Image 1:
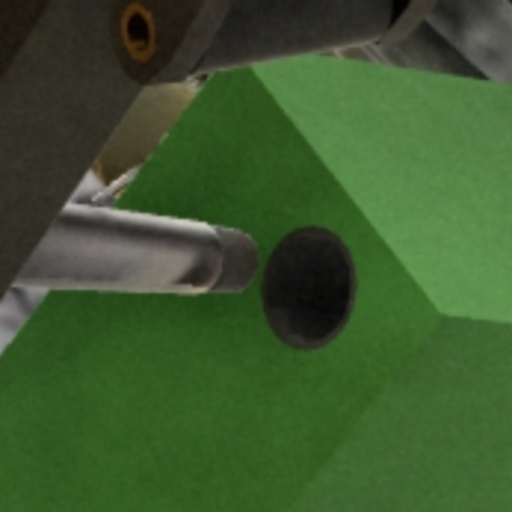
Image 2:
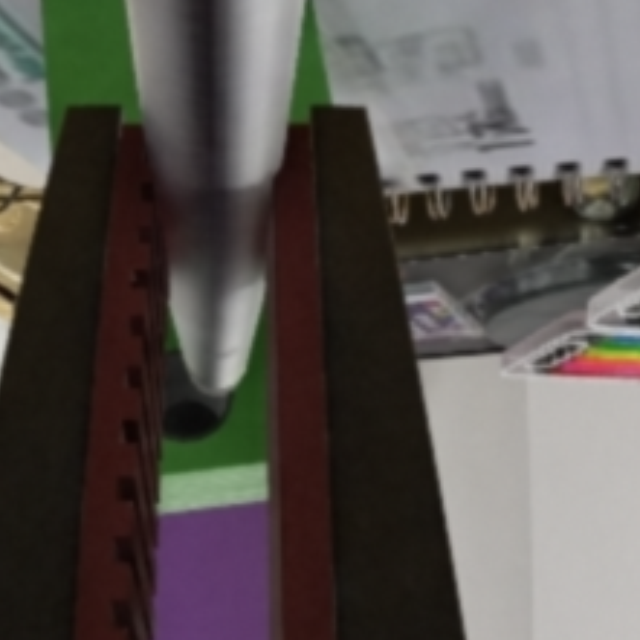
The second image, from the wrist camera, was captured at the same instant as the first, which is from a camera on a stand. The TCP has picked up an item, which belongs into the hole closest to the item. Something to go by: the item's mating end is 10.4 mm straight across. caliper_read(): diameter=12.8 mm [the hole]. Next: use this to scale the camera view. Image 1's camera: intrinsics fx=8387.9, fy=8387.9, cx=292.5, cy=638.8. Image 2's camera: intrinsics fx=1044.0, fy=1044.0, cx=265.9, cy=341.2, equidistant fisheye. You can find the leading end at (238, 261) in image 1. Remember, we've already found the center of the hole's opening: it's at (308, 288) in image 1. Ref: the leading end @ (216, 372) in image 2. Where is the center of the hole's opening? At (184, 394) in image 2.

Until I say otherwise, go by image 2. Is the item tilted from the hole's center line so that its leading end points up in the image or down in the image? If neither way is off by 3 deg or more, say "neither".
neither
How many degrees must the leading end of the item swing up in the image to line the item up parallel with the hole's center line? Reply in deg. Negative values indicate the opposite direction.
+1
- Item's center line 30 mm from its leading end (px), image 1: (67, 245)
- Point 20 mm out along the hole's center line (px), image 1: (197, 274)
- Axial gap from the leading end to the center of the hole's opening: 7.8 mm
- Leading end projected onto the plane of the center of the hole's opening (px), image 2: (215, 383)
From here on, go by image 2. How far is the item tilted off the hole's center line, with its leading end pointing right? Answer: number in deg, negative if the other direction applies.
+1
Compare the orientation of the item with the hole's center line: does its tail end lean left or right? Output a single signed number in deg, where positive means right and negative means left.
-1
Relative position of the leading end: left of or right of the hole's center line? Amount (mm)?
Right, 4.7 mm
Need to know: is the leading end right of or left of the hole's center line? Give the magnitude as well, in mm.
Right, 4.7 mm
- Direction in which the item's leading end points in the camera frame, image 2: [-0.04, 0.26, 0.96]
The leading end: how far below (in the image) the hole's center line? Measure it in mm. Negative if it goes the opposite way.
-1.8
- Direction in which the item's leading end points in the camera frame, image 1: [0.65, 0.03, 0.76]
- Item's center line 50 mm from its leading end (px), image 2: (214, 252)
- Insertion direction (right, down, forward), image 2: [-0.06, 0.25, 0.97]
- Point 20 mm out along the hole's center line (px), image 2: (181, 365)
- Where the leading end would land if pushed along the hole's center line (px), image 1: (281, 267)
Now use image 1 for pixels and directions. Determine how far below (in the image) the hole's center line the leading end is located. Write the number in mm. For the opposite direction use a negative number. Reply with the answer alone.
-2.1
